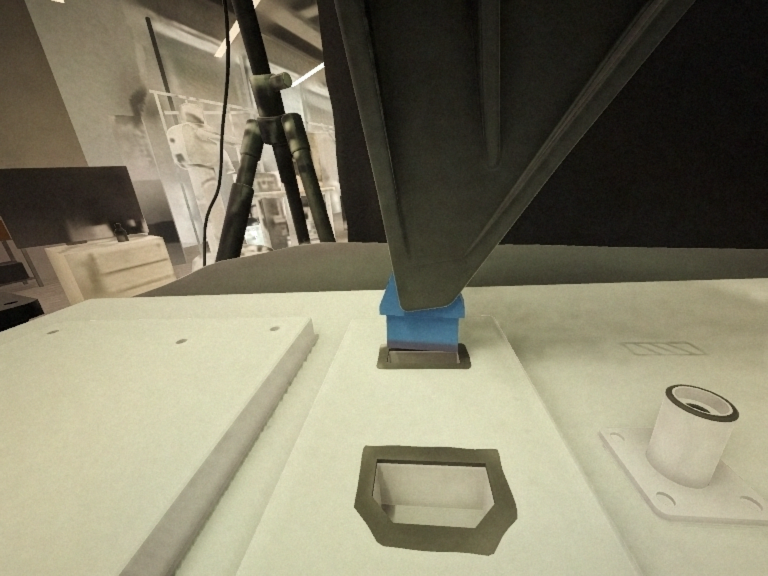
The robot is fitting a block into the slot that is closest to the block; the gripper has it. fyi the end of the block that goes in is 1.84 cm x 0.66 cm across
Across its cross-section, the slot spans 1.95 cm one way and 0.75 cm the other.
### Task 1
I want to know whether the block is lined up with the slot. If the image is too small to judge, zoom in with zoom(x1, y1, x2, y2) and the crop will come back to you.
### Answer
zoom(340, 250, 490, 400)
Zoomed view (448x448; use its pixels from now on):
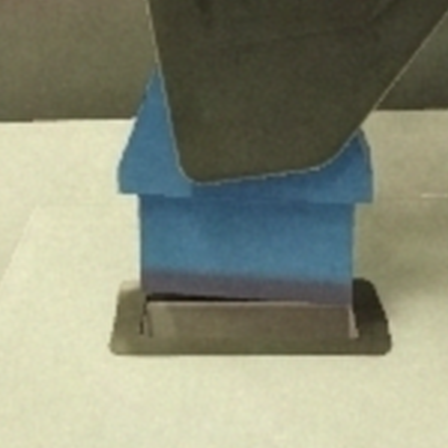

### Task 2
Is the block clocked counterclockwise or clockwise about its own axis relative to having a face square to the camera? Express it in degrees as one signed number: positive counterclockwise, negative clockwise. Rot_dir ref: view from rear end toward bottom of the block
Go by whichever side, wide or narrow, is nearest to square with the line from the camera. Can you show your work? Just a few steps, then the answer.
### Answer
Across its bottom, its midline runs from (148, 277) to (352, 291)
Square to the camera, that would run from (146, 282) to (351, 286)
So it's rolled about 7° clockwise
Final answer: -7

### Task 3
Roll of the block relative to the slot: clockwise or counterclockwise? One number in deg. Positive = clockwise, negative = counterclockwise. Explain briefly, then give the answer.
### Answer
Across its bottom, its midline runs from (148, 277) to (352, 291)
Matched to the slot, that would run from (146, 282) to (351, 285)
So it's rolled about 8° clockwise
Final answer: 8

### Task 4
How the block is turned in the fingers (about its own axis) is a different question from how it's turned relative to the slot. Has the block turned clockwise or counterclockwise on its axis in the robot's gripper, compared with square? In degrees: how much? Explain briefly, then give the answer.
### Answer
Across its bottom, its midline runs from (148, 277) to (352, 291)
Square in the fingers, that would run from (146, 282) to (351, 286)
So it's rolled about 7° clockwise
Final answer: 7° clockwise

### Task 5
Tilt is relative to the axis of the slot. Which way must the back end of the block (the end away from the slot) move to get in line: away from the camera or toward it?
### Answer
Toward it

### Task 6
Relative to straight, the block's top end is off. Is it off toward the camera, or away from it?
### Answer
away

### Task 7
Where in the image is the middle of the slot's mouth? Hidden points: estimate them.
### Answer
(247, 314)

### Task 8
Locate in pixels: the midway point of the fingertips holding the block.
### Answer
(261, 151)

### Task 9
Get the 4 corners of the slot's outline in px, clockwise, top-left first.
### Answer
(145, 293), (350, 292), (362, 338), (138, 338)

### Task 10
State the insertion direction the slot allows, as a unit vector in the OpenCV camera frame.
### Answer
[0.07, 0.94, 0.34]

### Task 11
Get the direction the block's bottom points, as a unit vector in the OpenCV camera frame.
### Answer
[0.03, 0.98, 0.20]

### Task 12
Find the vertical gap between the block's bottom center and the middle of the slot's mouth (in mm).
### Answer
3.2

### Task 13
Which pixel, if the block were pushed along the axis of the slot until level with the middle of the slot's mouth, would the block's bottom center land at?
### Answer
(248, 314)

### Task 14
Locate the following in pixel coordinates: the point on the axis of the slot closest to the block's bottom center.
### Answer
(246, 284)

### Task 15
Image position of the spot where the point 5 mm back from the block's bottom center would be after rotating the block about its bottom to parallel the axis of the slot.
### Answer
(246, 235)
